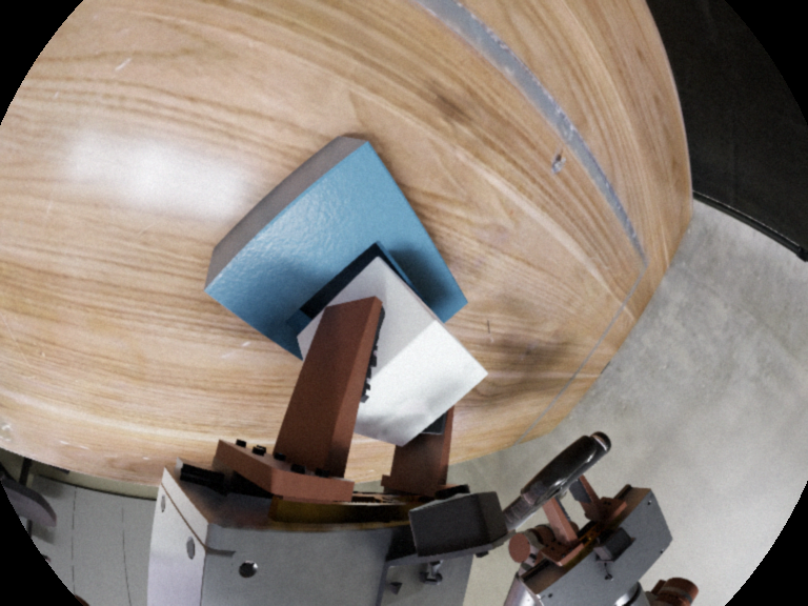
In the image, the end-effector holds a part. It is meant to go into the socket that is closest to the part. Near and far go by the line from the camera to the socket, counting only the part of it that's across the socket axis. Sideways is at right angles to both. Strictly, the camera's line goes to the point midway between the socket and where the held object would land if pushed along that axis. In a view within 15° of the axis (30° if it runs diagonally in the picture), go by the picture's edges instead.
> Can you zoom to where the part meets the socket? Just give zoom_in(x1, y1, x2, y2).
zoom_in(230, 190, 510, 470)
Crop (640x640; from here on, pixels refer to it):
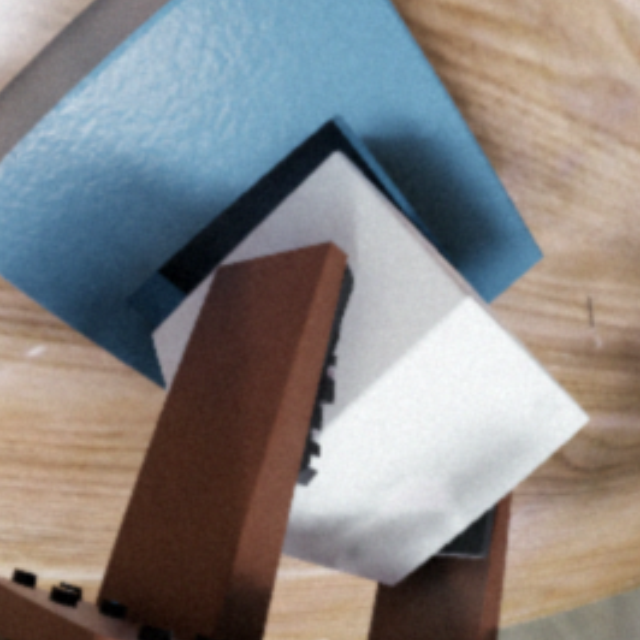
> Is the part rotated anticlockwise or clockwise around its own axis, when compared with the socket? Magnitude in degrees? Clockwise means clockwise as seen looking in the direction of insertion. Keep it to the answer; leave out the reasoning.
Anticlockwise, 5°
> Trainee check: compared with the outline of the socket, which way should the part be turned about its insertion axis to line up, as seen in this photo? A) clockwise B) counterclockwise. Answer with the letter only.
A
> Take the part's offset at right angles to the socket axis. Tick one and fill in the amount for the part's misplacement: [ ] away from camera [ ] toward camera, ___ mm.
Away from camera, 4.3 mm
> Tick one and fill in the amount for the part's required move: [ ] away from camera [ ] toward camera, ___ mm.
Toward camera, 4.3 mm
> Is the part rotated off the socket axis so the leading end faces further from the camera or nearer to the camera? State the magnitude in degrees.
Further, 1°
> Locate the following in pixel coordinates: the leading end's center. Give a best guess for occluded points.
(318,304)
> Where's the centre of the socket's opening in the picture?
(305,283)
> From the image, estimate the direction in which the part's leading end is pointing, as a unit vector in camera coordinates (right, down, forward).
[-0.43, -0.52, 0.74]
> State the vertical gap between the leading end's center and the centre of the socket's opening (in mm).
3.3 mm
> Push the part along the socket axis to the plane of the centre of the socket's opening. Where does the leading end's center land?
(313,296)
